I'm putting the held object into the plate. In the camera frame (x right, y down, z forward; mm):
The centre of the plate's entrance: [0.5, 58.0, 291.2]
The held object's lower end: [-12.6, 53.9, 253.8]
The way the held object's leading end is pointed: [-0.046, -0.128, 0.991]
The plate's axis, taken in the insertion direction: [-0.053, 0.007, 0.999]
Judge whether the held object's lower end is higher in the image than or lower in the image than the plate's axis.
higher
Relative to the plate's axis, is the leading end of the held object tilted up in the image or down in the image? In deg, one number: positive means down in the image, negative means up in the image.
-8
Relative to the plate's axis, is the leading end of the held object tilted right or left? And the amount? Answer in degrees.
0 degrees
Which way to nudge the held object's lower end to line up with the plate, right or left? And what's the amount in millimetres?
15 mm right
